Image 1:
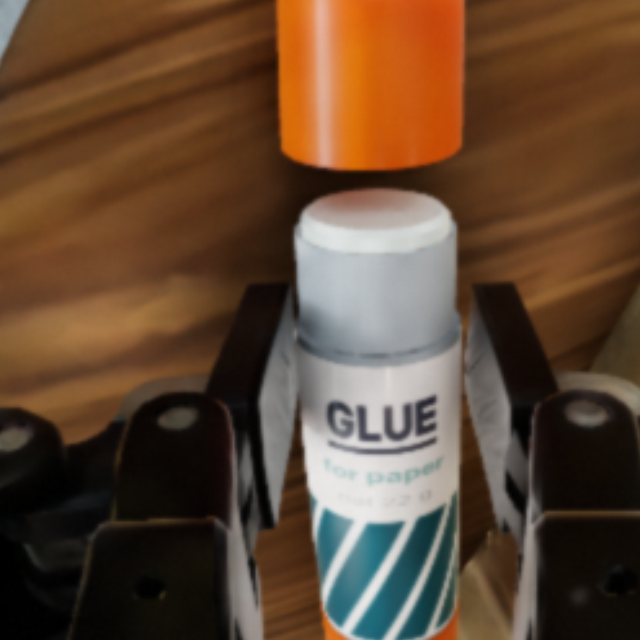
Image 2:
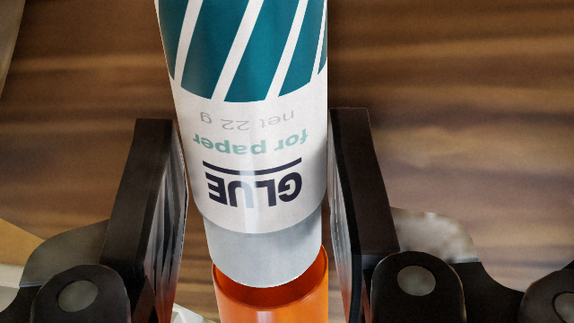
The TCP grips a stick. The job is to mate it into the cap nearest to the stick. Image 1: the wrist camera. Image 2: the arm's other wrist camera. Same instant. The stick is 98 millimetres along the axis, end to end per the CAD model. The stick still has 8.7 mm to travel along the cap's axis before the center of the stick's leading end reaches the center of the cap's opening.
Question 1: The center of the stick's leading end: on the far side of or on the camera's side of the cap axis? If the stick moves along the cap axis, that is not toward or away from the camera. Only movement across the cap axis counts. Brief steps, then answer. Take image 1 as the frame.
Image 1: leading end at [375, 206], cap at [372, 144]
Image 2: leading end at [265, 248], cap at [269, 262]
Let g be the gap along the axis, d the offset away from image 1's camera, and s the offset to the right in image 1
s ≈ 0.3 mm
In image 1 it looks 9.3 mm out along the axis: 0.97 g - 0.26 d = 9.3
In image 2 it looks 3.1 mm out along the axis: 0.67 g + 0.74 d + 0.05 s = 3.1
Solving: g = 8.6 mm, d = -3.6 mm
Answer: camera's side

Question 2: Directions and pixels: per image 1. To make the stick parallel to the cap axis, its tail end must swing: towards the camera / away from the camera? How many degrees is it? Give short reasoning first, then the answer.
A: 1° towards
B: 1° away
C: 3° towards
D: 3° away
Leading end at [375, 206]
50 mm back along its center line: [384, 478]
If it were straight, that would be at [384, 470]
The difference has a component of 8.7 px towards the camera
At about 3.54 px/mm, that's 8.7 / 3.54 = 2.5 mm
Its tail end leans asin(2.5 / 50) = 3° that way, so its leading end points away from the camera
Answer: D

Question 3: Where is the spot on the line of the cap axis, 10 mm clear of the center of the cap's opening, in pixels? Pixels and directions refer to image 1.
[373, 206]

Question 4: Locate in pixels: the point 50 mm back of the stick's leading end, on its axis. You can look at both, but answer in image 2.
[245, 50]

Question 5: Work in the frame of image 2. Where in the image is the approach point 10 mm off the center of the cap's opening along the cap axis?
[266, 232]

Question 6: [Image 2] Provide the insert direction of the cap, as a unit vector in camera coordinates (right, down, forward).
[0.05, 0.78, 0.62]

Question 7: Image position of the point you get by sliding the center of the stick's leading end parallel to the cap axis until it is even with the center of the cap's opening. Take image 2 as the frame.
[268, 275]

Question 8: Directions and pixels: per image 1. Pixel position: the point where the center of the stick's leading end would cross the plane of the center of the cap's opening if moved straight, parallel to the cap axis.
[374, 150]
